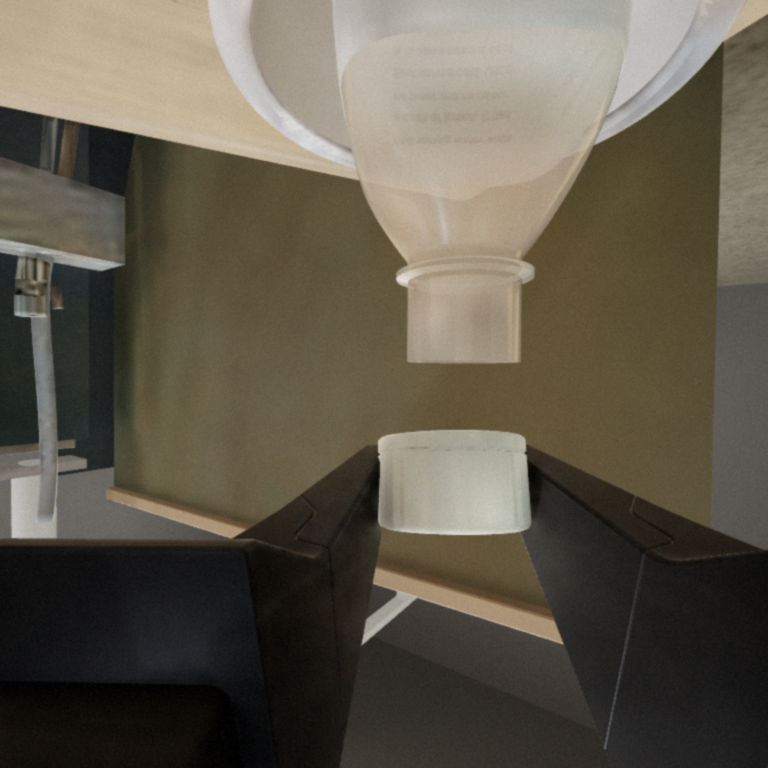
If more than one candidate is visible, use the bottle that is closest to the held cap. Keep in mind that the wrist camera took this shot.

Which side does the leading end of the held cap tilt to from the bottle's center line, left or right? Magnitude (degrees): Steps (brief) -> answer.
Leading end at (449, 438)
10 mm back along its center line: (451, 484)
If it were straight, that would be at (449, 483)
The difference has a component of 2.2 px right
At about 4.54 px/mm, that's 2.2 / 4.54 = 0.5 mm
Its rear end leans asin(0.5 / 10) = 3° that way, so its leading end points left
So: 3° left
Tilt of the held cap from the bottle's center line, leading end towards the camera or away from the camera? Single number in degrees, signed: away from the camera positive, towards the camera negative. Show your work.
If it were straight, the held cap would be seen about 98° from end-on
It's seen about 84° from end-on
Its rear end leans 98 - 84 = 14° towards the camera, so its leading end points away from the camera
So: 14
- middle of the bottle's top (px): (462, 362)
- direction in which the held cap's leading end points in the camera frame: [0.00, -0.97, 0.23]
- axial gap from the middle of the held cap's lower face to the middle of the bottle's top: 17.3 mm
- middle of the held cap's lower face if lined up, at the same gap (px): (461, 439)
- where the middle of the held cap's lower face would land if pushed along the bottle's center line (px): (450, 362)
